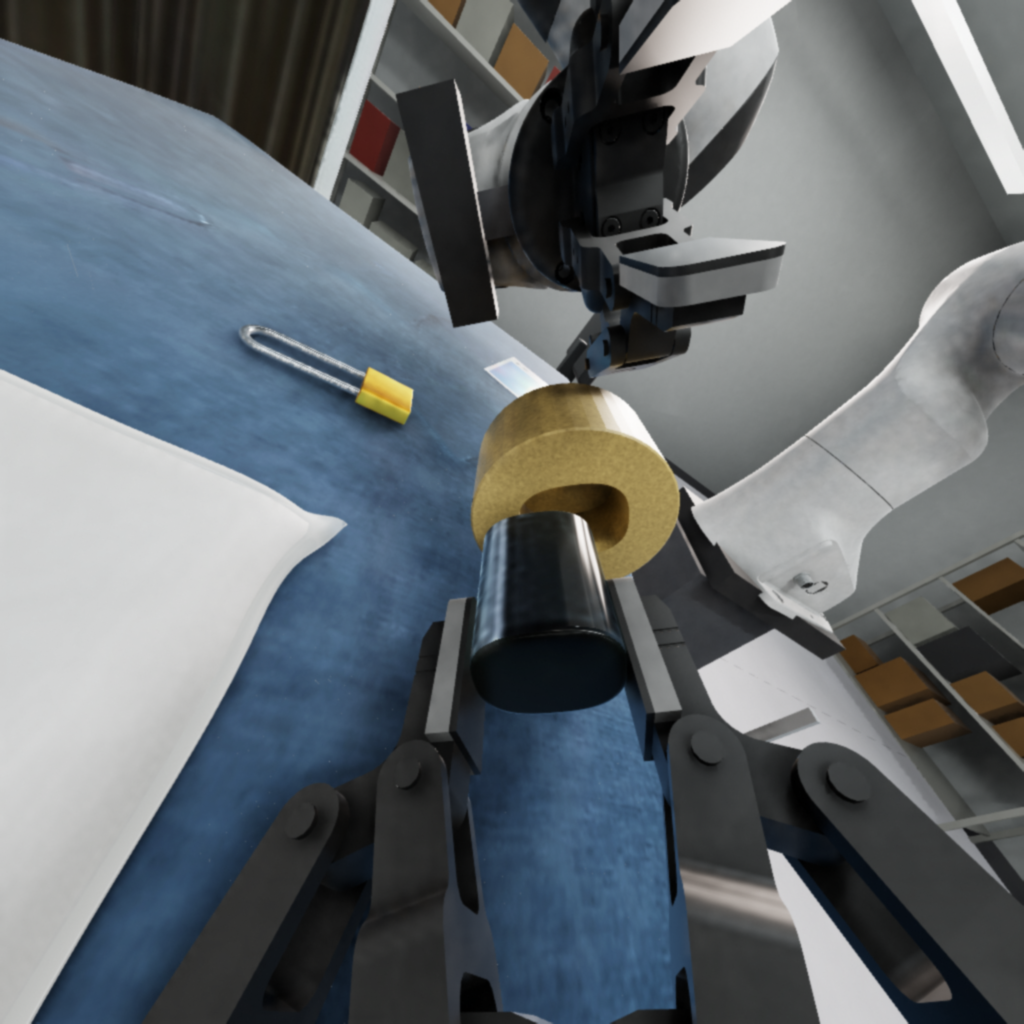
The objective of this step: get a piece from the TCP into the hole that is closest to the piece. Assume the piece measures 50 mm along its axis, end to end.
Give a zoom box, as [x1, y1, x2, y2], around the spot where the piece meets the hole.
[380, 400, 770, 790]
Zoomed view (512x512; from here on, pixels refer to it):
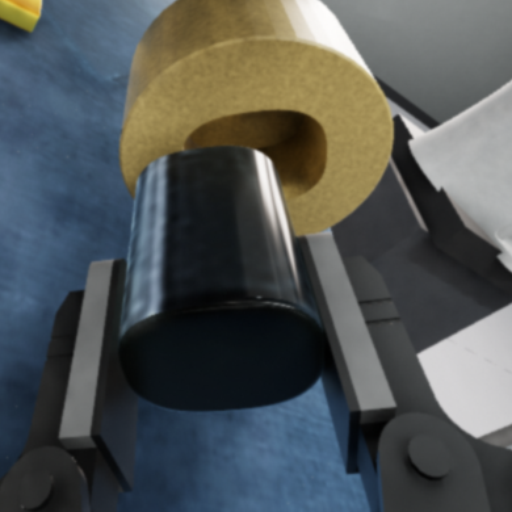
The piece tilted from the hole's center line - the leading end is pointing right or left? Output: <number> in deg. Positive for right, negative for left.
-0.7
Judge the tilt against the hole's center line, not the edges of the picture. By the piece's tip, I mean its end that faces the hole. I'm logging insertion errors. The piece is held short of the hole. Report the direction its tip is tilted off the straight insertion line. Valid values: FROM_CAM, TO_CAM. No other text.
FROM_CAM
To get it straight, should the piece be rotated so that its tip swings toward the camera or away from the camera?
Toward the camera
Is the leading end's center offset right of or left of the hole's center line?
Left
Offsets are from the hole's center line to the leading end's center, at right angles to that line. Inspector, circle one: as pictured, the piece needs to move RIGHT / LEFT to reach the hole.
Right
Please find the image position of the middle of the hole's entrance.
(254, 161)
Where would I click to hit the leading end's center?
(208, 197)
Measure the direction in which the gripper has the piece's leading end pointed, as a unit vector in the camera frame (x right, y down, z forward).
[0.01, -0.52, 0.85]
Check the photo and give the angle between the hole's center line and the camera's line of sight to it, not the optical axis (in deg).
40.2°
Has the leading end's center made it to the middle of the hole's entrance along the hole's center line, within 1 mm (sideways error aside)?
No
